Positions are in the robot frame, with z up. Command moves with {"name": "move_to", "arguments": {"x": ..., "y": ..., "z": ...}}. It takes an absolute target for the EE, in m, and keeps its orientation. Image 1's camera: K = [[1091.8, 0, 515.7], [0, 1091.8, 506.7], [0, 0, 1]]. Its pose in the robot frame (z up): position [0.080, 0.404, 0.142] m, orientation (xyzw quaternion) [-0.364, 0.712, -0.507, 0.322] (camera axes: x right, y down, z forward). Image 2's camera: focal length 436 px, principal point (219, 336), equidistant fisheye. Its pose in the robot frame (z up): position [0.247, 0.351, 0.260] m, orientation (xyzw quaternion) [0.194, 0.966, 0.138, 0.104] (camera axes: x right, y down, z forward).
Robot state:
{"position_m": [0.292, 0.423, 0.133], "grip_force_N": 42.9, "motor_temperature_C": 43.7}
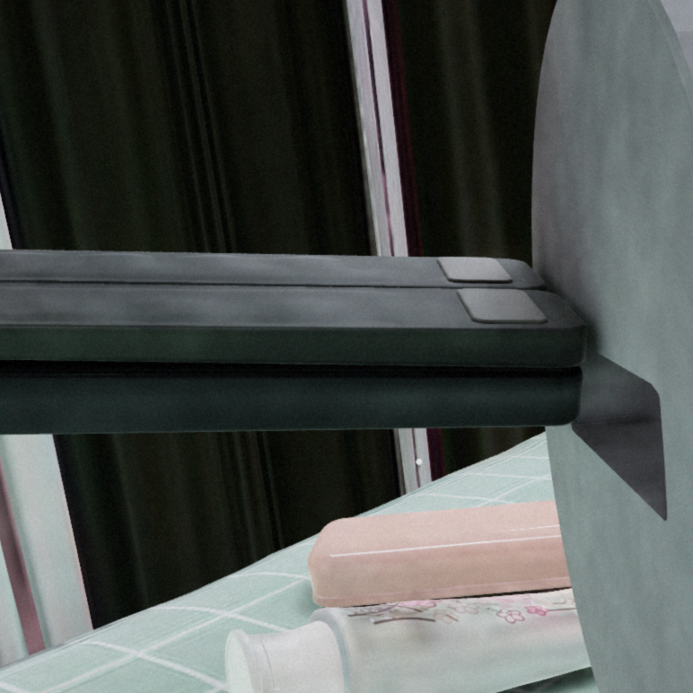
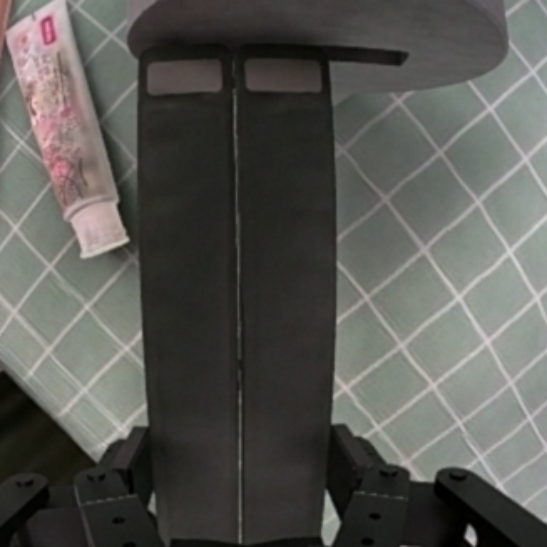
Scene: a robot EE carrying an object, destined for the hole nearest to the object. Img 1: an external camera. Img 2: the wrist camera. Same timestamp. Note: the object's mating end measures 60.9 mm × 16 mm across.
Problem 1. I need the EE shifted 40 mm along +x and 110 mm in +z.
{"name": "move_to", "arguments": {"x": 0.332, "y": 0.423, "z": 0.243}}
